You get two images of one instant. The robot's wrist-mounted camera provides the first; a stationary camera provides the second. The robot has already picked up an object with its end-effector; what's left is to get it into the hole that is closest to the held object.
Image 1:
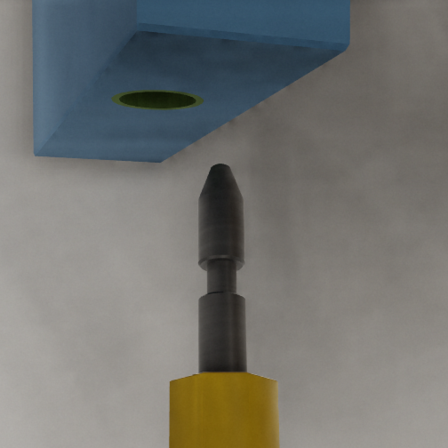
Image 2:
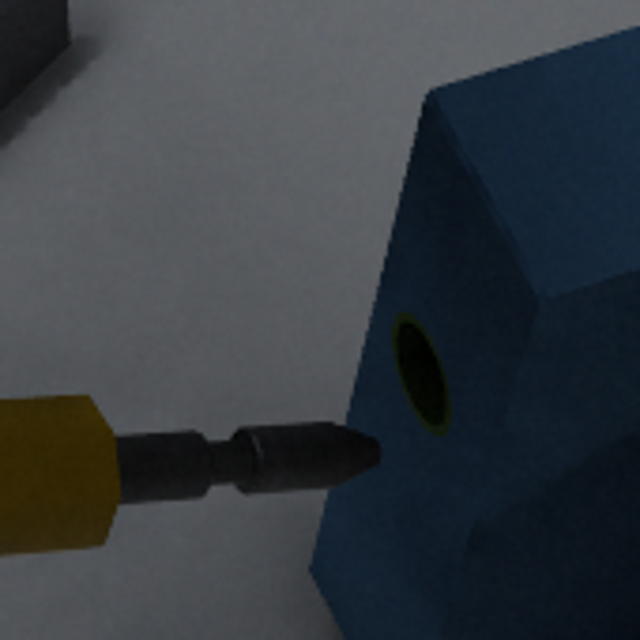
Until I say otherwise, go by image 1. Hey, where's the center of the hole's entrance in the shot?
(157, 100)

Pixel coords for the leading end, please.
(220, 166)

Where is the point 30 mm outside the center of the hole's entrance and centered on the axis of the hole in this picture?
(158, 330)

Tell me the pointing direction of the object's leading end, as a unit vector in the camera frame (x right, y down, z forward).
[-0.02, -0.96, 0.27]

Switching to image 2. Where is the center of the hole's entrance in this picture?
(421, 374)

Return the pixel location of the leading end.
(376, 451)

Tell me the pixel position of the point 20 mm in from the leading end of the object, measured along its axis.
(180, 465)

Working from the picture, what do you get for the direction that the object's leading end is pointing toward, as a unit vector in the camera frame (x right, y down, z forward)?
[0.83, -0.07, 0.55]

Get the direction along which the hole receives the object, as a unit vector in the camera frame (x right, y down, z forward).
[0.89, -0.30, 0.35]

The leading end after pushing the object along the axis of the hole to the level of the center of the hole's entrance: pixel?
(462, 422)

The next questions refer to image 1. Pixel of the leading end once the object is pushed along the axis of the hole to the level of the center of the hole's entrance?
(220, 99)

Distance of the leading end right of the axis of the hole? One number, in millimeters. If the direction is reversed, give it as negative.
8.2

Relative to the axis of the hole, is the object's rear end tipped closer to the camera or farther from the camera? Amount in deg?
18 deg closer

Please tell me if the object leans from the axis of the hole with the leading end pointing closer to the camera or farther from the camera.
farther

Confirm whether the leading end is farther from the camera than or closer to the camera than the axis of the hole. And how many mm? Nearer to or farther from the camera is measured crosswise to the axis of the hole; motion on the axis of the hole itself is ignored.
0.9 mm closer

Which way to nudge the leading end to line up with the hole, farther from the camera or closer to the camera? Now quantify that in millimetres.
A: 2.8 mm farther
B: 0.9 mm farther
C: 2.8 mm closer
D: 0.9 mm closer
B
